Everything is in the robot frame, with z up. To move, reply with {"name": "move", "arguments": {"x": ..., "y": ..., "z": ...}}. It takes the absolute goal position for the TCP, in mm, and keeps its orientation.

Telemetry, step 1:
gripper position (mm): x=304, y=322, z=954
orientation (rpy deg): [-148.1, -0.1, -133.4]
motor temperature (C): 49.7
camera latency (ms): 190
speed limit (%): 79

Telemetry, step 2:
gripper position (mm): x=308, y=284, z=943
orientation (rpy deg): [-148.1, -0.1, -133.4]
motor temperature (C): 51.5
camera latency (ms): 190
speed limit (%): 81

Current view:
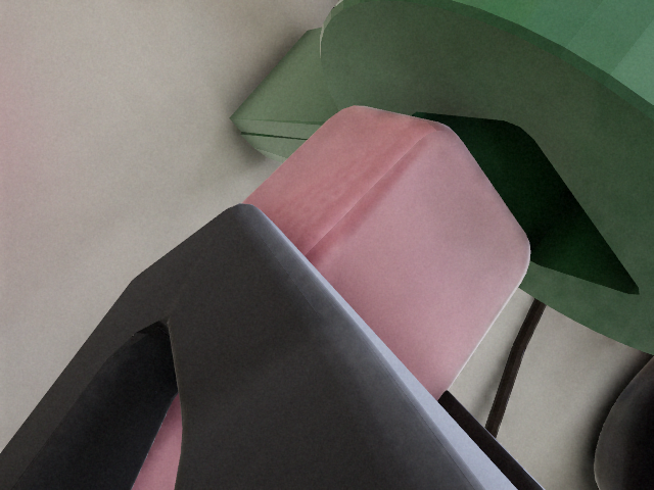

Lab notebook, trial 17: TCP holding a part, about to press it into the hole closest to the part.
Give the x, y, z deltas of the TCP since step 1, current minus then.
x=4, y=-38, z=-11

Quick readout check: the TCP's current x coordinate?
308 mm
